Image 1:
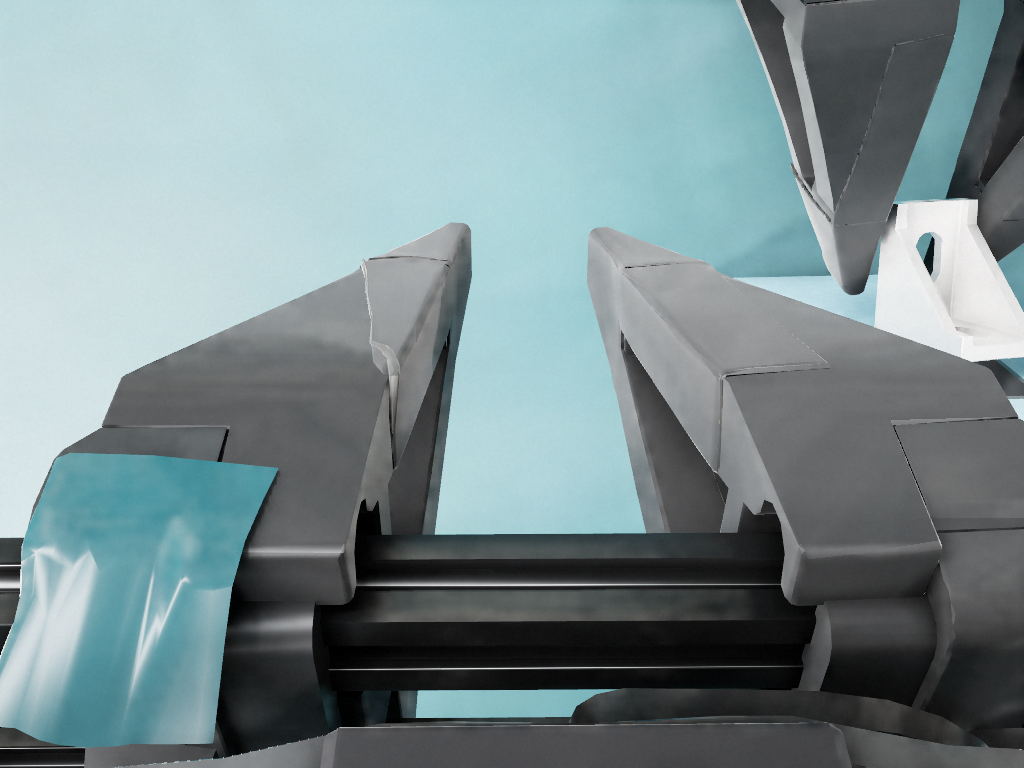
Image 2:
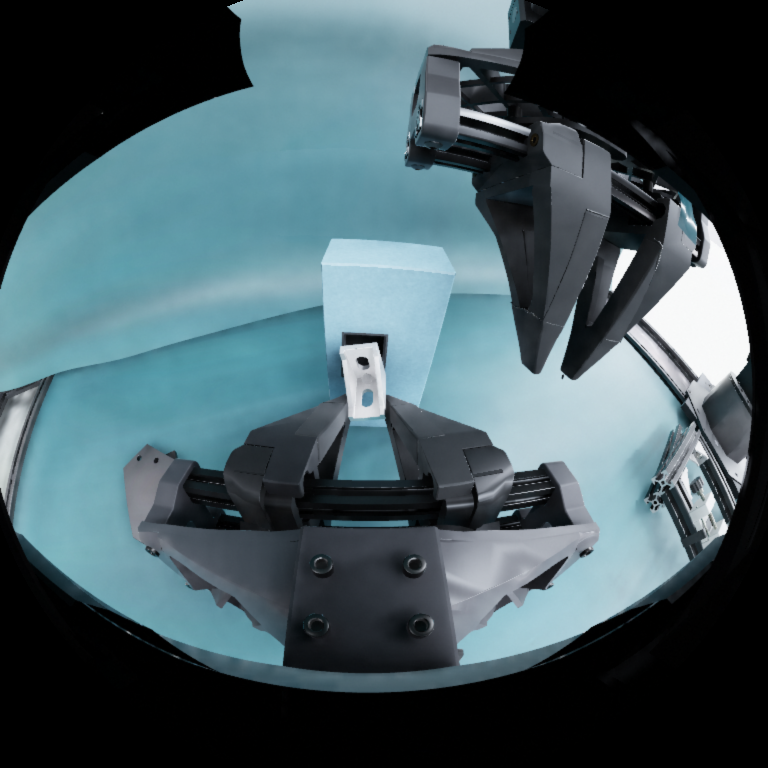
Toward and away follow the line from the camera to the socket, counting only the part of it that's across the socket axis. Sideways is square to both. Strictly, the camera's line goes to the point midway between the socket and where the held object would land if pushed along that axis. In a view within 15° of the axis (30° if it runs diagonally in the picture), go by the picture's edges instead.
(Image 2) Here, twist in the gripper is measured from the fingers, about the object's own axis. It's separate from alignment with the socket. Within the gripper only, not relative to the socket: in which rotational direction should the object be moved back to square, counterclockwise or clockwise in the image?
Clockwise
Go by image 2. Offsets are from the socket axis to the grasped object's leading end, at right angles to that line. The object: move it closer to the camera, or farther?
Farther
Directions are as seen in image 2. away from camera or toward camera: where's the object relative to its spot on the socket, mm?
toward camera, 3 mm
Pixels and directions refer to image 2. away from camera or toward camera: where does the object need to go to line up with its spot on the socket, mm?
away from camera, 3 mm
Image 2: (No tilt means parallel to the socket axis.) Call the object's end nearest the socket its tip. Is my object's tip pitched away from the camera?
No.
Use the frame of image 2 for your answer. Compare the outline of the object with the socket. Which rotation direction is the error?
Counterclockwise
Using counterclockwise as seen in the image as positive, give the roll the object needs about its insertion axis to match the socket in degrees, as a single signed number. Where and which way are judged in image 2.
-13
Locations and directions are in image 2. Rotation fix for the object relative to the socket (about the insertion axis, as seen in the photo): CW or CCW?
CW
